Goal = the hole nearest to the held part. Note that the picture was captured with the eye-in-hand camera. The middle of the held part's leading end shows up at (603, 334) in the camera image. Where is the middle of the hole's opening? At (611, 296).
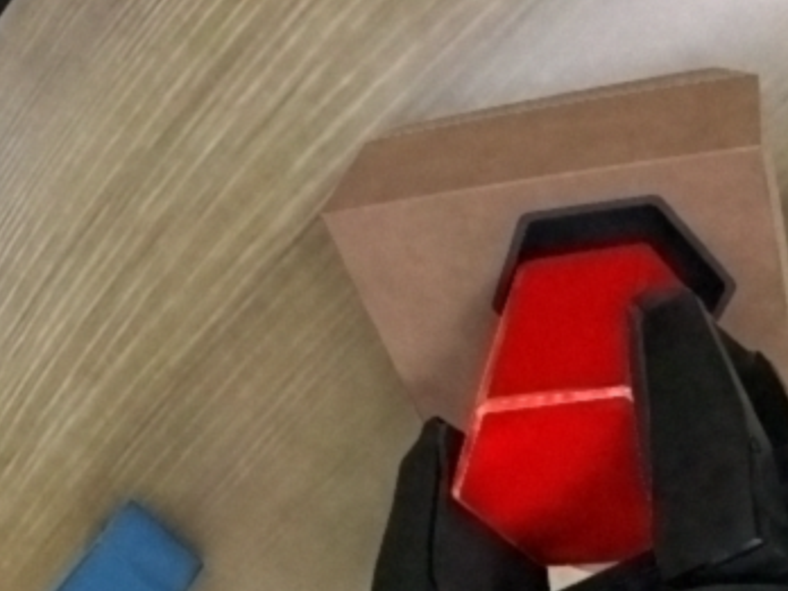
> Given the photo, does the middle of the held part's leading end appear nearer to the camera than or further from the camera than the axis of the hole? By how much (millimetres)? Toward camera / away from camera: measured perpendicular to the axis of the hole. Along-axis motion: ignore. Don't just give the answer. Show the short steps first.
Leading end at (603, 334), hole at (611, 296)
Gap along the axis ≈ 8.6 mm
Pushed straight in, it lands at (608, 305)
Its miss has a component of 9.2 px further from the camera
Scale that way ≈ 4.02 px/mm
Offset = 9.2 / 4.02 = 2.3 mm
Final answer: Further, 2.3 mm

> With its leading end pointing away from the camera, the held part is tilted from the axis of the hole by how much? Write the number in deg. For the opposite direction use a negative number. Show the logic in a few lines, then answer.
If it were straight, the held part would be seen about 42° from end-on
It's seen about 37° from end-on
Its back end leans 42 - 37 = 5° nearer to the camera, so its leading end points further from the camera
Final answer: 5

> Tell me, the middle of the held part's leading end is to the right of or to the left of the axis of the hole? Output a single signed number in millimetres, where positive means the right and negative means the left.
-0.1
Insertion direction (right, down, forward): [0.10, -0.64, 0.77]
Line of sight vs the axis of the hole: 39°
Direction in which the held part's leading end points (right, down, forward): [0.07, -0.57, 0.82]
